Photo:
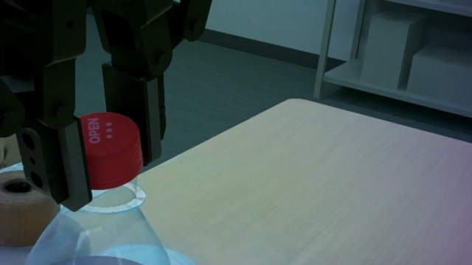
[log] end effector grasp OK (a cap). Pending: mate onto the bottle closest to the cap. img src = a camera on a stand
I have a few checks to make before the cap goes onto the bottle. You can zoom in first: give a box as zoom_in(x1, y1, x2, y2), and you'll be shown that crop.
zoom_in(60, 90, 200, 230)
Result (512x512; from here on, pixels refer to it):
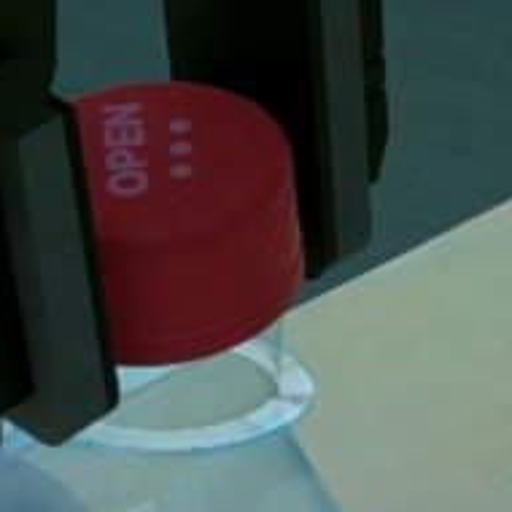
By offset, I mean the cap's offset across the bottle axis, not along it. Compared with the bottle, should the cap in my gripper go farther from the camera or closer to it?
It should go closer to the camera.
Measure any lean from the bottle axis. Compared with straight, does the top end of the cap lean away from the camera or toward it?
toward
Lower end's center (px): (159, 276)
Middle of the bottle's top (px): (156, 374)
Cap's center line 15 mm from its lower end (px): (145, 154)
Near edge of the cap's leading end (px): (160, 367)
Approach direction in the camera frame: [-0.11, 0.93, 0.35]
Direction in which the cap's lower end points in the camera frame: [-0.01, 0.82, 0.57]
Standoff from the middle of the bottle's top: 10.1 mm
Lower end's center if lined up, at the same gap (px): (161, 283)
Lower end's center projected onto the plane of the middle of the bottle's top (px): (155, 367)
